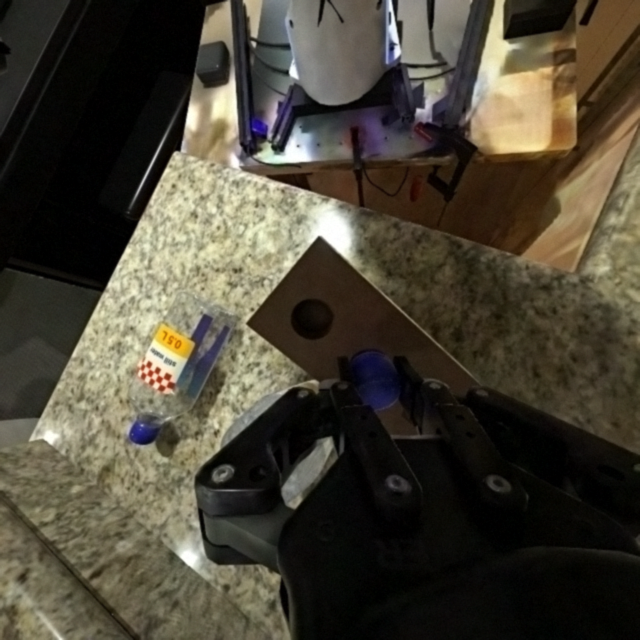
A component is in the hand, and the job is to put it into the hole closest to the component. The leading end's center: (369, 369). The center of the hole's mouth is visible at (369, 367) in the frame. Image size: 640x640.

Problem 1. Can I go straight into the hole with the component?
Not yet. Swing the component's rear end 10 degrees to the near side, pivoting on its leading end. Move the component 16 mm to the far side. Then slide it straight in.
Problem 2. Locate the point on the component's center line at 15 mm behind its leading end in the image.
(373, 384)
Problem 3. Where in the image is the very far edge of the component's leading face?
(374, 385)
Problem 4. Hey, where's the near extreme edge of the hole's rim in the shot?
(364, 349)
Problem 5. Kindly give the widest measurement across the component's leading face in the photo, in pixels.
45
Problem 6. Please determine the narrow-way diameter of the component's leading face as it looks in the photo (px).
35
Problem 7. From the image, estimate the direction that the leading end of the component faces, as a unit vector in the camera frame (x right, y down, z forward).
[0.00, -0.46, 0.89]
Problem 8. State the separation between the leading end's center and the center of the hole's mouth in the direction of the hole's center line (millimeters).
30
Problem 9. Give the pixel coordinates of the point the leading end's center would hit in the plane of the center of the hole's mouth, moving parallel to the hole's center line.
(364, 349)
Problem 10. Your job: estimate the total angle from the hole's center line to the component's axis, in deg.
10
